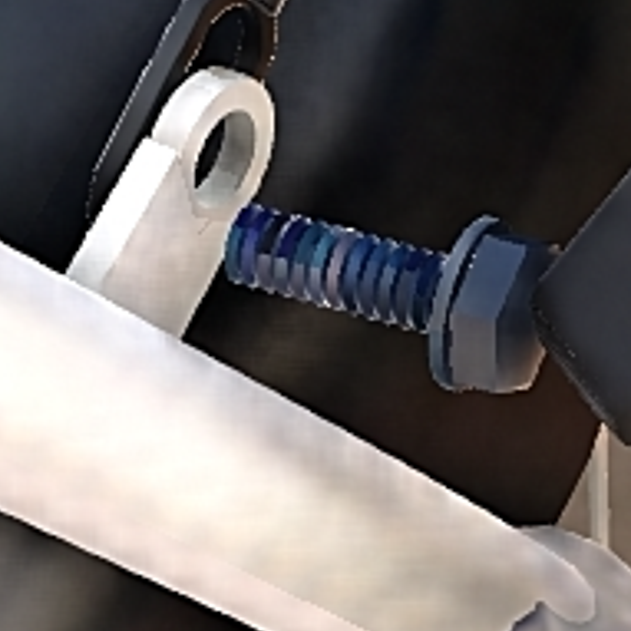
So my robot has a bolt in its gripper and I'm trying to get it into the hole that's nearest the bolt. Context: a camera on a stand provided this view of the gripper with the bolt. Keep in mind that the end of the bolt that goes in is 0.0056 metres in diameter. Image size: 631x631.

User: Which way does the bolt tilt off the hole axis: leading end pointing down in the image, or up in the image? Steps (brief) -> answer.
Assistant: Leading end at (244, 243)
20 mm back along its center line: (506, 312)
If it were straight, that would be at (490, 338)
The difference has a component of 29.3 px up in the image
At about 14.95 px/mm, that's 29.3 / 14.95 = 2.0 mm
Its rear end leans asin(2.0 / 20) = 6° that way, so its leading end points down in the image
Final answer: down

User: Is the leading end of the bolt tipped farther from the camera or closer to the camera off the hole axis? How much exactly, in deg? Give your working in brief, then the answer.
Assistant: Leading end at (244, 243)
20 mm back along its center line: (506, 312)
If it were straight, that would be at (490, 338)
The difference has a component of 7.9 px farther from the camera
At about 6.21 px/mm, that's 7.9 / 6.21 = 1.3 mm
Its rear end leans asin(1.3 / 20) = 4° that way, so its leading end points closer to the camera
Final answer: closer, 4 deg

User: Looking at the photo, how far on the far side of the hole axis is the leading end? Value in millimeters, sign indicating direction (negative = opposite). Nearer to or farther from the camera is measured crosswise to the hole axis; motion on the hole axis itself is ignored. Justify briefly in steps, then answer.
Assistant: Leading end at (244, 243), hole at (225, 159)
Gap along the axis ≈ 6.1 mm
Pushed straight in, it lands at (173, 215)
Its miss has a component of 28.8 px closer to the camera
Scale that way ≈ 7.27 px/mm
Offset = 28.8 / 7.27 = 4.0 mm
Final answer: -4.0

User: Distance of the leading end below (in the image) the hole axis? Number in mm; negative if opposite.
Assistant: 5.0
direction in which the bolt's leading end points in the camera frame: [-0.91, -0.25, 0.32]
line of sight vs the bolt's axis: 64 deg
